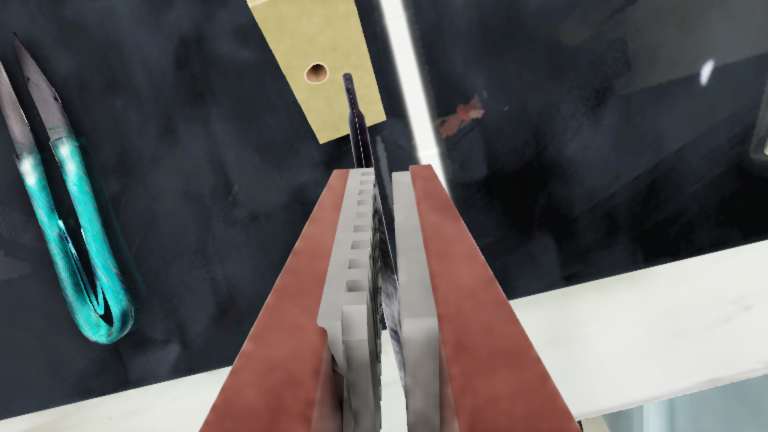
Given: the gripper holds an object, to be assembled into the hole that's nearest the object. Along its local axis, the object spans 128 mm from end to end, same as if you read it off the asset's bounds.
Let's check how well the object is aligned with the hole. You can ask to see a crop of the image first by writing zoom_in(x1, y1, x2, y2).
zoom_in(190, 0, 450, 260)
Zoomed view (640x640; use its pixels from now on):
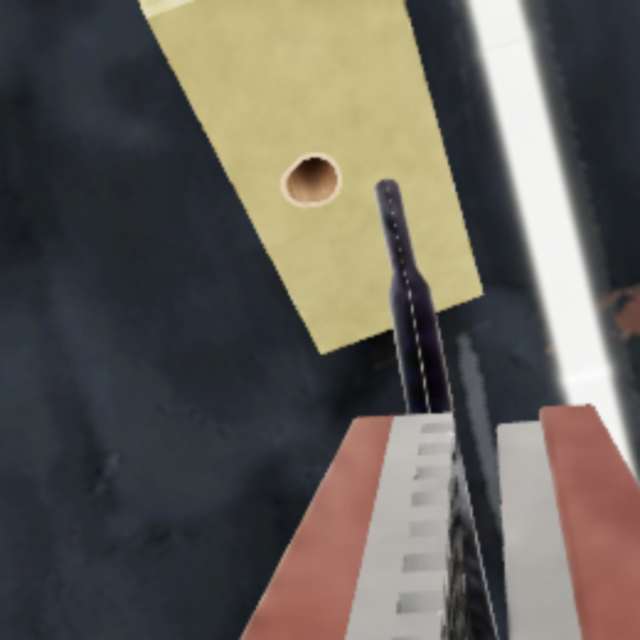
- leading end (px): (385, 185)
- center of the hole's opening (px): (312, 180)
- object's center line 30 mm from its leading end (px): (462, 529)
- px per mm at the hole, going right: 10.4
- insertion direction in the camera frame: [-0.29, -0.83, 0.48]
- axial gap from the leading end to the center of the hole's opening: 13.6 mm

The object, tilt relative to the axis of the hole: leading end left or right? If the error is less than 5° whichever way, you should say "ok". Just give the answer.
right

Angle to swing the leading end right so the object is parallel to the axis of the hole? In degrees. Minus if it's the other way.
-6

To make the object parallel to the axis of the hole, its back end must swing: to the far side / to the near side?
near side

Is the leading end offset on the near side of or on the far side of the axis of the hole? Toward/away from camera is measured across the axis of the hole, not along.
near side

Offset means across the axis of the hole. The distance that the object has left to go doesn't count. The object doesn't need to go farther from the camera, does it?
Yes, it does.
